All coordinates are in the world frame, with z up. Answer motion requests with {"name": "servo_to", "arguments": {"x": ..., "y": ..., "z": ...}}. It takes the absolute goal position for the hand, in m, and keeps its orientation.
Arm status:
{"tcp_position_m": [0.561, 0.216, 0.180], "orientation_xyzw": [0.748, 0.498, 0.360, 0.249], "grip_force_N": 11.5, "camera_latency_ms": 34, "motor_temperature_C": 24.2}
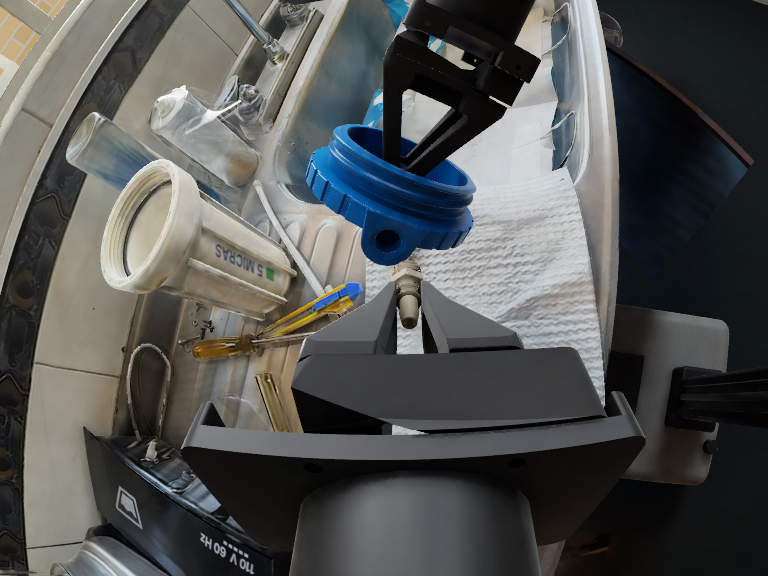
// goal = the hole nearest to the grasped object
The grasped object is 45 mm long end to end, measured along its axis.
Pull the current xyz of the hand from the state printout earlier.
[0.561, 0.216, 0.180]
